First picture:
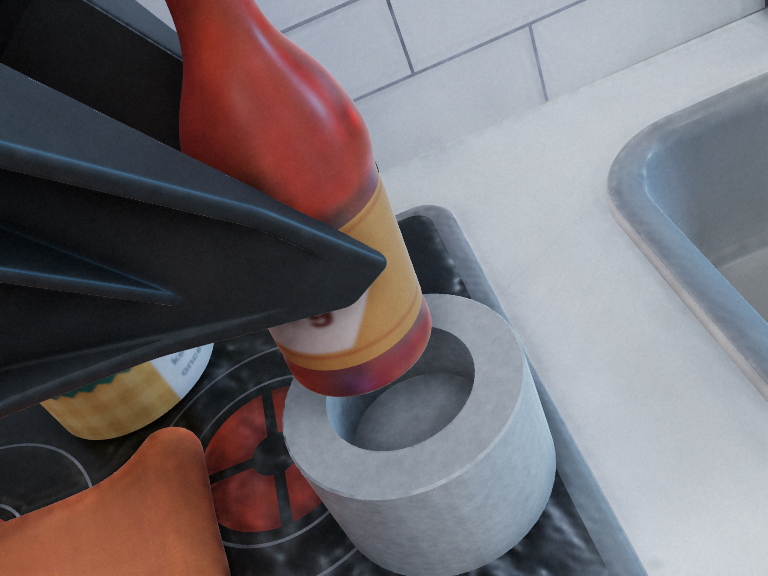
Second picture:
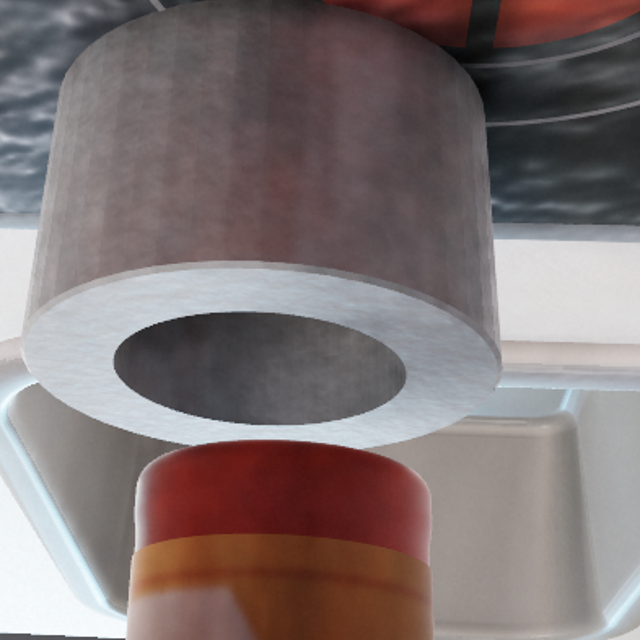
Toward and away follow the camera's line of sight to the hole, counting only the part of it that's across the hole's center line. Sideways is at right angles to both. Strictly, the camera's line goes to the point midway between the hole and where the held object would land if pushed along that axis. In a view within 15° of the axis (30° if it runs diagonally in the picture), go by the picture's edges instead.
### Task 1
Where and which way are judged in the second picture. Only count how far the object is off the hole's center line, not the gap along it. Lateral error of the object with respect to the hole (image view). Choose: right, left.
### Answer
Right

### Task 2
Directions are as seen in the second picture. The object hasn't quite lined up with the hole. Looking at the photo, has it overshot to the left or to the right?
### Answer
It has overshot to the right.

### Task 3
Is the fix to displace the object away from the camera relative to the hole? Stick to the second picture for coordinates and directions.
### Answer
Yes

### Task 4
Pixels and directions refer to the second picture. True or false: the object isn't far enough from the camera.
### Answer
True

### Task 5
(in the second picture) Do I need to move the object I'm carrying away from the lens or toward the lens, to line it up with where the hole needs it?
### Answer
I need to move it away from the lens.

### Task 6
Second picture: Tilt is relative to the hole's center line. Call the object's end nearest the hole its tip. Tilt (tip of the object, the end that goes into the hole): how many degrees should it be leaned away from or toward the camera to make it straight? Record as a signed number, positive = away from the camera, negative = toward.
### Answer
3°
